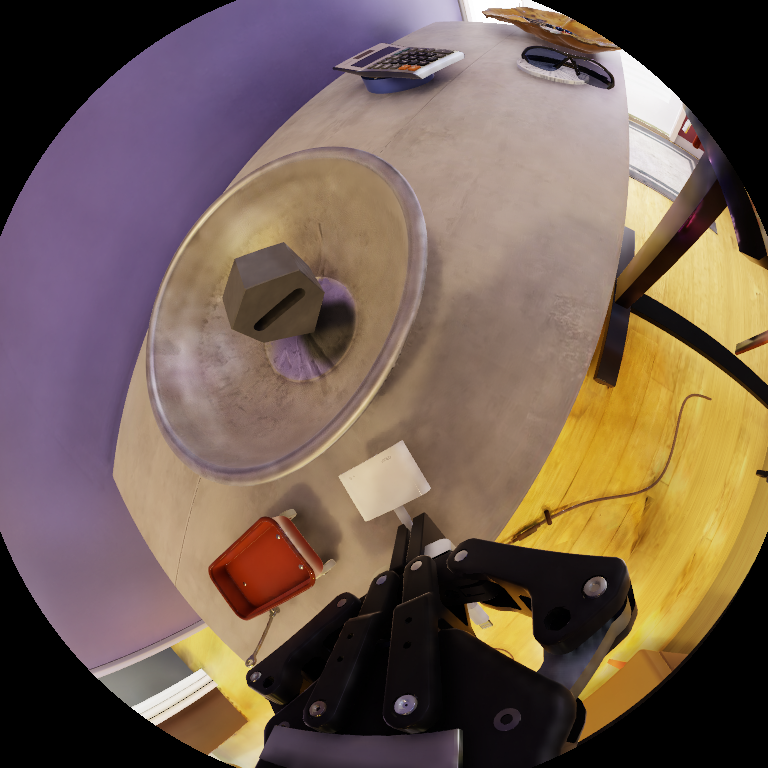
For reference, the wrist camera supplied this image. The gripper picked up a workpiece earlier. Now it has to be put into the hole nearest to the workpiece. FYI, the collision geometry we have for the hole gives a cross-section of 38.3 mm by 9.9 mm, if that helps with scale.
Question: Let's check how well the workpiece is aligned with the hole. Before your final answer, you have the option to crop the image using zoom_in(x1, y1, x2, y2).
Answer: zoom_in(210, 190, 680, 660)
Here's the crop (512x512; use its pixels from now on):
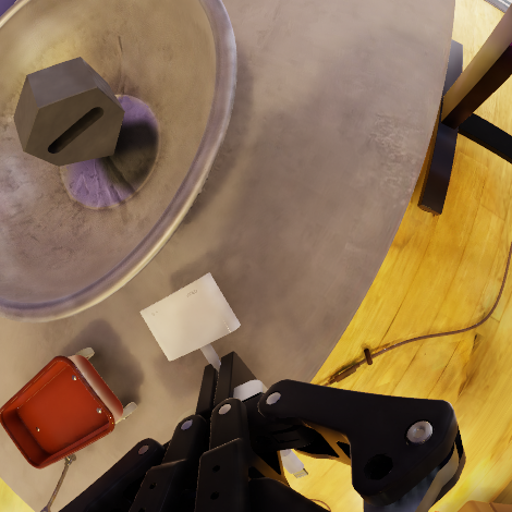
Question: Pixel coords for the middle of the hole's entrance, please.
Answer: (75, 130)
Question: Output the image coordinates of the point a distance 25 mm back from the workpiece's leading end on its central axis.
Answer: (202, 341)
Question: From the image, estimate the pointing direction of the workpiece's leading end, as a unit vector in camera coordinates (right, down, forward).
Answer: [-0.50, -0.84, 0.19]
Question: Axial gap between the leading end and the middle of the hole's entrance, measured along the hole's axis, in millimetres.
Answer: 97.1 mm
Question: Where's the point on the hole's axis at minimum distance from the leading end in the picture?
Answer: (160, 298)
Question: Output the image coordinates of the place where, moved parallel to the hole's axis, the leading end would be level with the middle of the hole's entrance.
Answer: (87, 130)
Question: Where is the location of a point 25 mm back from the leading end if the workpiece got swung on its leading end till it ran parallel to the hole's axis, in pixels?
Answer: (202, 341)
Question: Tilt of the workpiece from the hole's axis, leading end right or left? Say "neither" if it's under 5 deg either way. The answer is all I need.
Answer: neither
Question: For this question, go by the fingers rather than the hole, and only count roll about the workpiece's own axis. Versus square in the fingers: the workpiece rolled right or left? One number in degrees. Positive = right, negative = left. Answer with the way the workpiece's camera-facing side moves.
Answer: -0.3
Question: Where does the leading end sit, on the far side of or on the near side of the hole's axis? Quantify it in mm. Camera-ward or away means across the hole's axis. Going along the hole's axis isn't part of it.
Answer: far side, 4.8 mm
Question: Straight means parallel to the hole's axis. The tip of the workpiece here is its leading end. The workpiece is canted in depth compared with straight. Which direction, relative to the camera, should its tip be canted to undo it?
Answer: Away from the camera
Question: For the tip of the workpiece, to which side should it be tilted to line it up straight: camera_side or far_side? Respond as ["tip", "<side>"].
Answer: ["tip", "far_side"]
